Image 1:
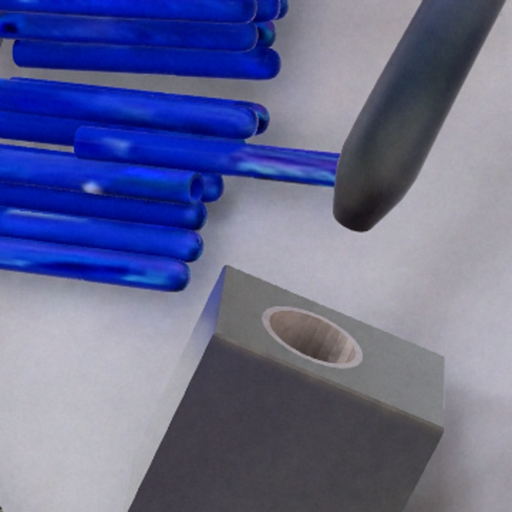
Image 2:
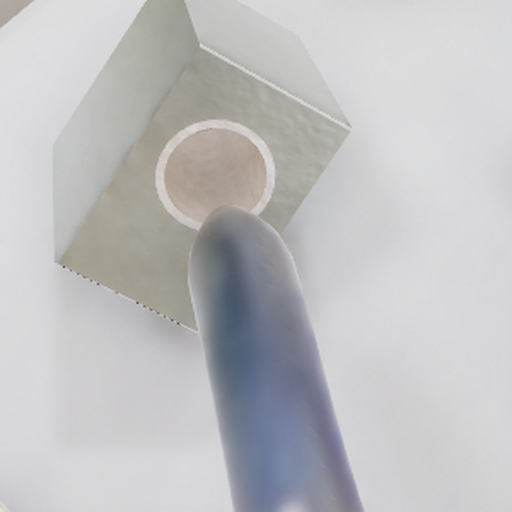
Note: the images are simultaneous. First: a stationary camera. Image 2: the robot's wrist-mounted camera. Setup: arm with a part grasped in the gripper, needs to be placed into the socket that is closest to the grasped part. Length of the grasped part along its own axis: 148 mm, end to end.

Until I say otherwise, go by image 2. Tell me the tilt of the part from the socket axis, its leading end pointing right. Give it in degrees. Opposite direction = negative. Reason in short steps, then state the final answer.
Leading end at (228, 225)
30 mm back along its center line: (265, 370)
If it were straight, that would be at (272, 373)
The difference has a component of 5.9 px left
At about 9.41 px/mm, that's 5.9 / 9.41 = 0.6 mm
Its back end leans asin(0.6 / 30) = 1° that way, so its leading end points right
So: 1

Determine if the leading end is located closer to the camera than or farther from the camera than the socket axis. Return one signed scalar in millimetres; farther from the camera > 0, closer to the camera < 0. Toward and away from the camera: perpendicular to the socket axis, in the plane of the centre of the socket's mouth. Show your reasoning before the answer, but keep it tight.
Image 2: leading end at (228, 225), socket at (215, 177)
Image 1: leading end at (349, 224), socket at (312, 336)
Let g be the gap along the axis, d the offset away from image 2's camera, and s the offset to the right in image 2
s ≈ -0.2 mm
In image 2 it looks 6.4 mm out along the axis: 0.49 g + 0.87 d = 6.4
In image 1 it looks 19.0 mm out along the axis: 0.92 g + 0.32 d + 0.22 s = 19.0
Solving: g = 22.6 mm, d = -5.4 mm
So: -5.4

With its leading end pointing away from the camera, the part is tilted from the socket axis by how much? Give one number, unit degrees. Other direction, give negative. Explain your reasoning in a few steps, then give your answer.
If it were straight, the part would be seen about 32° from end-on
It's seen about 31° from end-on
Its back end leans 32 - 31 = 1° closer to the camera, so its leading end points farther from the camera
So: 1
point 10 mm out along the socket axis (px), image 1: (337, 286)
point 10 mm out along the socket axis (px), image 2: (226, 210)
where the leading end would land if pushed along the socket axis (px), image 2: (205, 146)
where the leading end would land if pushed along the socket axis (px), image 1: (292, 339)
